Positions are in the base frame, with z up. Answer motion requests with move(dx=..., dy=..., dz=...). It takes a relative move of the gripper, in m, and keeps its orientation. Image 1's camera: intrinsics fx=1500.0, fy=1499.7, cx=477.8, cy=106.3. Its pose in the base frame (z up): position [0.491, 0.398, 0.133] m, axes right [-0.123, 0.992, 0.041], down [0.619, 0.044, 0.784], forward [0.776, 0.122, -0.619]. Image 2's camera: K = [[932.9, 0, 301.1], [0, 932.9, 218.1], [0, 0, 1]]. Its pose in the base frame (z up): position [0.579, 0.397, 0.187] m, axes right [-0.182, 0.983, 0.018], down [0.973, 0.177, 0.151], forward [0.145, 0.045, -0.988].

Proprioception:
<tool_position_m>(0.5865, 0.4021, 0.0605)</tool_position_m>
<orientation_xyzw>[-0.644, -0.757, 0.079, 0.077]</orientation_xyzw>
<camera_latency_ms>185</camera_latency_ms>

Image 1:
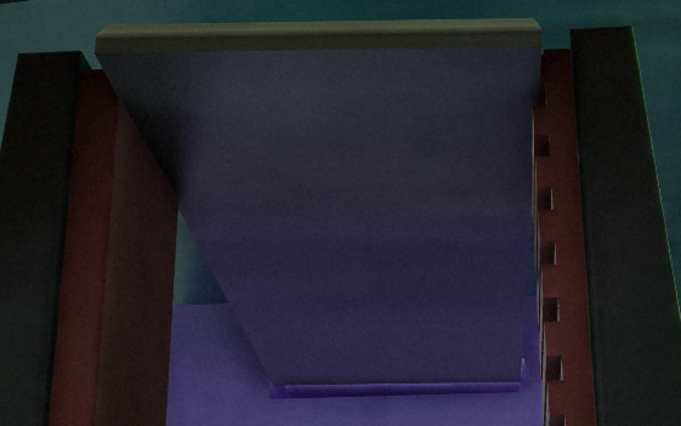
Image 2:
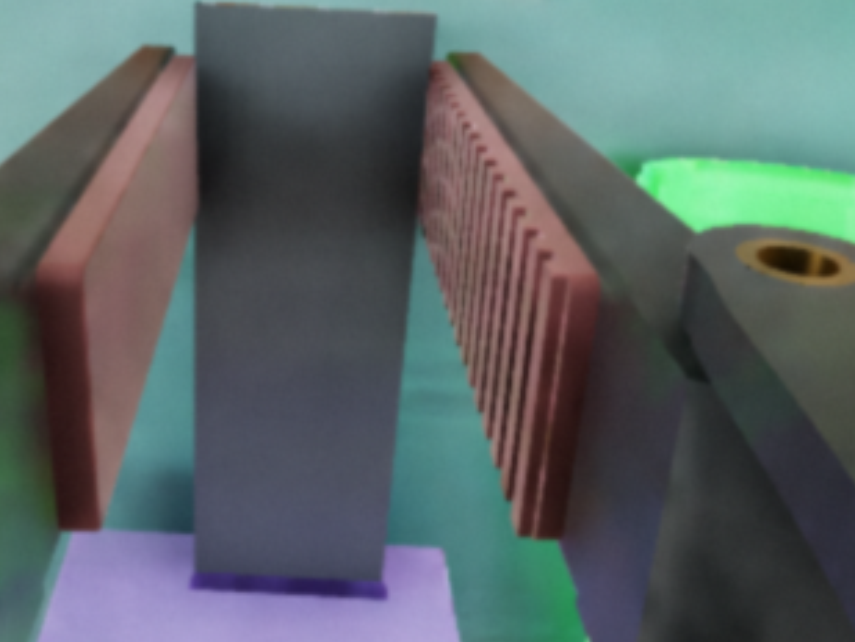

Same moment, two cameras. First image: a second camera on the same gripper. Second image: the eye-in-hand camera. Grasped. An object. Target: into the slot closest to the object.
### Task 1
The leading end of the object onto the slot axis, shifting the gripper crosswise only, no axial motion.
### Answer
move(dx=-0.0001, dy=0.0002, dz=-0.0002)
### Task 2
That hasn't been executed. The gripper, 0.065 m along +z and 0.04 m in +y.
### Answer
move(dx=0.0000, dy=0.0400, dz=0.0650)
